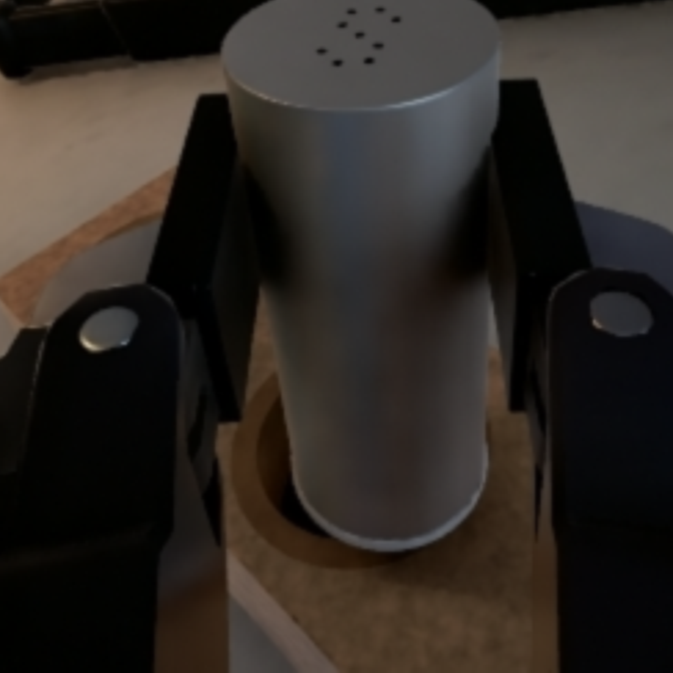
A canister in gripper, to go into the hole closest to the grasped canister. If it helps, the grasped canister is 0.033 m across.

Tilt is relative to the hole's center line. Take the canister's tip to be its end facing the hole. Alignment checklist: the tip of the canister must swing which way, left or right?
right
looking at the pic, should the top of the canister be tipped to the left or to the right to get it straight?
left
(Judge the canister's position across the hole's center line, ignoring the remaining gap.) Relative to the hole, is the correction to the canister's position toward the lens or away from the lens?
Away from the lens
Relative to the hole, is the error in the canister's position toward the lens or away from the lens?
Toward the lens
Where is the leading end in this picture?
[389, 457]
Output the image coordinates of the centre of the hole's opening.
[359, 436]
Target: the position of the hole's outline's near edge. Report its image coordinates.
[382, 536]
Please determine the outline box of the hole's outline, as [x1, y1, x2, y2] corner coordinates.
[256, 352, 463, 539]
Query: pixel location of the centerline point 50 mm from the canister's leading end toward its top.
[373, 233]
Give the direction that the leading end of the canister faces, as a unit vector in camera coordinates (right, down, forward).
[0.06, 0.82, 0.57]
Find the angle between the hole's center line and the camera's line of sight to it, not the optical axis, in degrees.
35°
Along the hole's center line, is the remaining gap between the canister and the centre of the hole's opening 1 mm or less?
no
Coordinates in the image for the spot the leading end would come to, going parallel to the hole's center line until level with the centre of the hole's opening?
[394, 480]
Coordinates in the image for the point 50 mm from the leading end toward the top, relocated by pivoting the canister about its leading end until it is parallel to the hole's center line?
[340, 244]
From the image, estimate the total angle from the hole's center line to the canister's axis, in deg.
5°
